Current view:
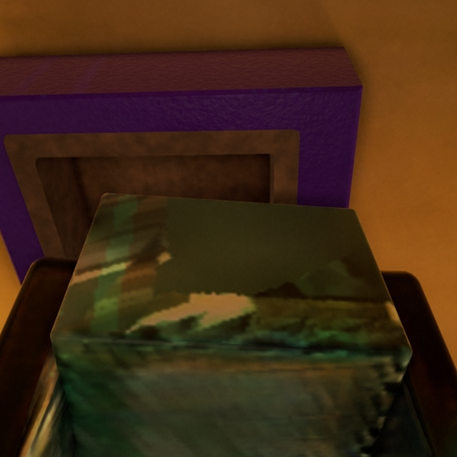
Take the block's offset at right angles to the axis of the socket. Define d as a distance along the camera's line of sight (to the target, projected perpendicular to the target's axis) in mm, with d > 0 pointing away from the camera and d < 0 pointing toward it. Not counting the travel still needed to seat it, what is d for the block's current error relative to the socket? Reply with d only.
-8.0
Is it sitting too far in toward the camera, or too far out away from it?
Too far in toward the camera
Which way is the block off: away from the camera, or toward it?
toward
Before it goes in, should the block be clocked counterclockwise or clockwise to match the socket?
counterclockwise
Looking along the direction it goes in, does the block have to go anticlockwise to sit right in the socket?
Yes
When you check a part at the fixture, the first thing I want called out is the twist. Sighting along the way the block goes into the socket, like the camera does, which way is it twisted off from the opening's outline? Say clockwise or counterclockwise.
clockwise
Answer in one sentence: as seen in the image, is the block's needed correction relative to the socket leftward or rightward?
Its needed correction is leftward.
